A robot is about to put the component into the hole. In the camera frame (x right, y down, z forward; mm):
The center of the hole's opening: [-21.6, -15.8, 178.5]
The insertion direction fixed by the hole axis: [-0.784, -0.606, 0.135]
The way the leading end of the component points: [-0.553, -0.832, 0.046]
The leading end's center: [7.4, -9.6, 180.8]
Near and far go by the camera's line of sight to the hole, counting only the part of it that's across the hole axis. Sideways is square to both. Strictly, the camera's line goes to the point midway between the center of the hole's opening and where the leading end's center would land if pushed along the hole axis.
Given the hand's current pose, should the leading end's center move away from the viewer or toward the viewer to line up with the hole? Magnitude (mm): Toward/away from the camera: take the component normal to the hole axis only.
toward, 6.4 mm
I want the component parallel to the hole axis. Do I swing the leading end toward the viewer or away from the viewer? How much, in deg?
away, 4°
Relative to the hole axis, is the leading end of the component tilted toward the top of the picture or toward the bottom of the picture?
up
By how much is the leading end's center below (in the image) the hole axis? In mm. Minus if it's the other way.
-12.7
